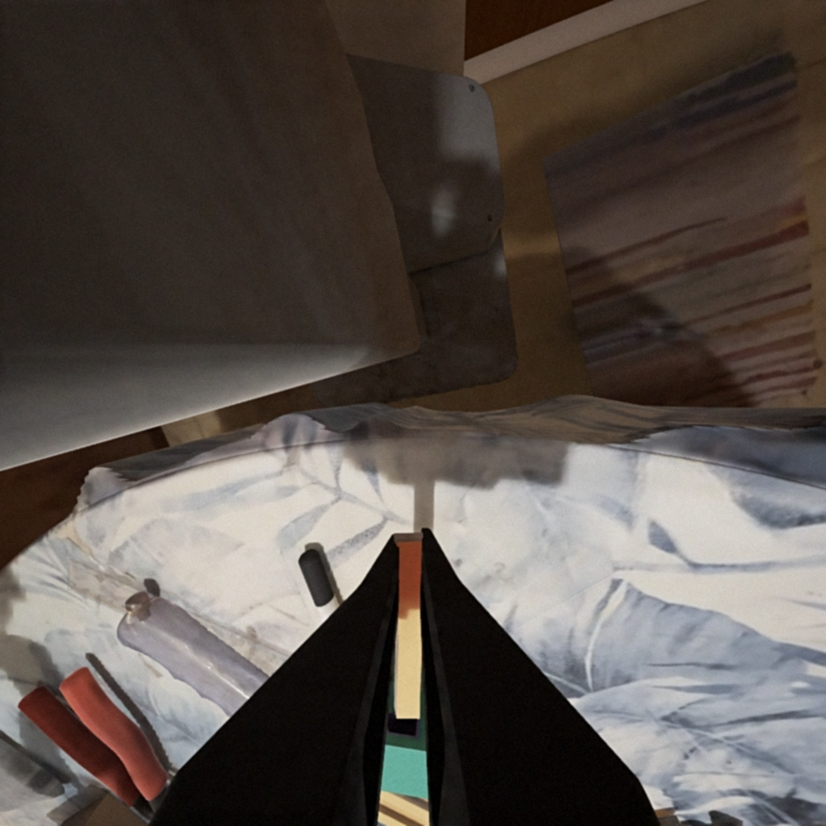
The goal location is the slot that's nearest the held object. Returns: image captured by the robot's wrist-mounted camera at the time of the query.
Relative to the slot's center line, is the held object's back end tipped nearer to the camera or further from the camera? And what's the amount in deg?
nearer, 5.1°
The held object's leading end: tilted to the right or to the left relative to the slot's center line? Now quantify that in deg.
left, 0.3°
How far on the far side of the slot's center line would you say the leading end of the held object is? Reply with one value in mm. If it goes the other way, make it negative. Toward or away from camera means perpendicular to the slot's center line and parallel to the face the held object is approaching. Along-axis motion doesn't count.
-2.7
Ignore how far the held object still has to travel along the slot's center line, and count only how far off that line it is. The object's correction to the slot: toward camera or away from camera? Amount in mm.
Away from camera, 2.7 mm.
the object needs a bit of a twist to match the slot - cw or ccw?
cw
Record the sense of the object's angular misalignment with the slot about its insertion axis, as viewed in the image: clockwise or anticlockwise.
anticlockwise
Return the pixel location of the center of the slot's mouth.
(401, 724)
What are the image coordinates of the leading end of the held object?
(406, 712)
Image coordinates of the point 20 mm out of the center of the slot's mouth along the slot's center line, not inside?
(400, 691)
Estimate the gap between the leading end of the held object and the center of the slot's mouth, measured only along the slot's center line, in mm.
11.5 mm
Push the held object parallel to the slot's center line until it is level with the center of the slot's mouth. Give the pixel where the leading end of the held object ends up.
(406, 731)
